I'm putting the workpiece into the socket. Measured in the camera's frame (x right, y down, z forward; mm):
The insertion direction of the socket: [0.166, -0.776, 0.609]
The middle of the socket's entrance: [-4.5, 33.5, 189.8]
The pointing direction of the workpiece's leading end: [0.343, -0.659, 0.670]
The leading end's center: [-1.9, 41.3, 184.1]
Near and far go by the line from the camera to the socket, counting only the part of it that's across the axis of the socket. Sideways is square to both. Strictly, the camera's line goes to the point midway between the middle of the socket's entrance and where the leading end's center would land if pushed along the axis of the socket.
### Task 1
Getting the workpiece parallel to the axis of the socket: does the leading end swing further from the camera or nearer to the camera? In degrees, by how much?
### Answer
6 degrees nearer
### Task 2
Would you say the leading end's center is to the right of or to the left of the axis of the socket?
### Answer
right
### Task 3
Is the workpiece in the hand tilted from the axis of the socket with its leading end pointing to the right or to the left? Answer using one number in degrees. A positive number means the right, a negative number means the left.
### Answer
11
